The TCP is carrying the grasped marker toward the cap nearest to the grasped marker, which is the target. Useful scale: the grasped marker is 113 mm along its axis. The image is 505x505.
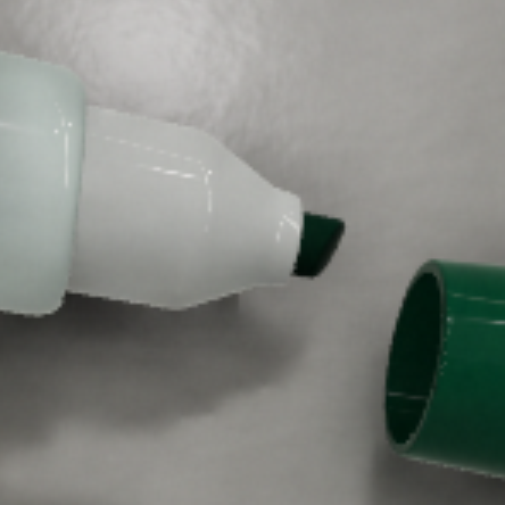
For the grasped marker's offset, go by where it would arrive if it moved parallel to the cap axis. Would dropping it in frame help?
Yes
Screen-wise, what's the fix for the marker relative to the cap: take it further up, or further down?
Take it further down on the screen.
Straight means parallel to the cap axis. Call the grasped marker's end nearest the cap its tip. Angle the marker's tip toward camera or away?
toward
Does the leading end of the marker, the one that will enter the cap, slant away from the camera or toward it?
away
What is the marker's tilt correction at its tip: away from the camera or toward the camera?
The tip needs 5° toward the camera.
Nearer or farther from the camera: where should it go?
nearer
